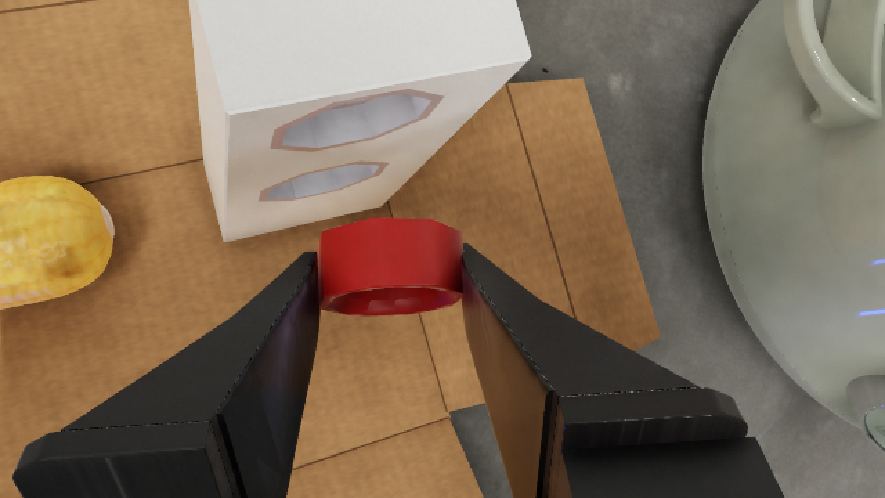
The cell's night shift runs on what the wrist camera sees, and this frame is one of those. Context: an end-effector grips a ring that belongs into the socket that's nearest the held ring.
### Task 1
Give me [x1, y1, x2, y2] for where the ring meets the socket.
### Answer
[170, 0, 520, 350]
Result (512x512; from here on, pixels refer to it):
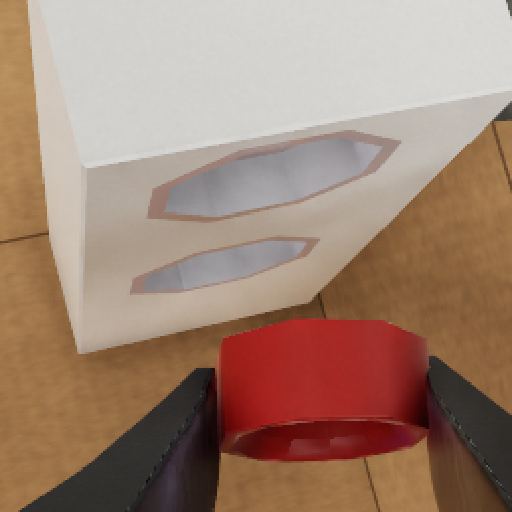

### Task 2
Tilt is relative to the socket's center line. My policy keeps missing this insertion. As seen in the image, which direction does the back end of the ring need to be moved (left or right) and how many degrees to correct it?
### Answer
Right, 12 degrees

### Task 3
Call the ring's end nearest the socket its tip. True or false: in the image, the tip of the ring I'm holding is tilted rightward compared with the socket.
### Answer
True

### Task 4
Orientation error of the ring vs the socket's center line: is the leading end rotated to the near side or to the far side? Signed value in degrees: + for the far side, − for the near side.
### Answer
+11

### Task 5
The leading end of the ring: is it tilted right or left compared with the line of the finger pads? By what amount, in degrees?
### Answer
0 deg

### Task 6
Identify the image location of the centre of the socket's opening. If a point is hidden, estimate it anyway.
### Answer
[272, 179]

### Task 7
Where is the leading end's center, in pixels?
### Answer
[319, 349]

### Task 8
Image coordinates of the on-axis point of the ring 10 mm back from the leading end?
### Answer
[322, 410]

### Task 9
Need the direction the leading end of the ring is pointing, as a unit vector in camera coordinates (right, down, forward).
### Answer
[-0.07, -0.96, 0.27]

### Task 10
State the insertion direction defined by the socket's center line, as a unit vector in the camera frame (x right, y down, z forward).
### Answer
[-0.27, -0.96, 0.07]

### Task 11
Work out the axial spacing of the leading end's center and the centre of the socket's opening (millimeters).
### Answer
28

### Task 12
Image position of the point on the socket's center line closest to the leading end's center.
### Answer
[318, 348]

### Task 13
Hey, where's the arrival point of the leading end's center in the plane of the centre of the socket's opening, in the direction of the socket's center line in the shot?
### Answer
[274, 183]

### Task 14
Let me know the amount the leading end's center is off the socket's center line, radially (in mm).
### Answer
3
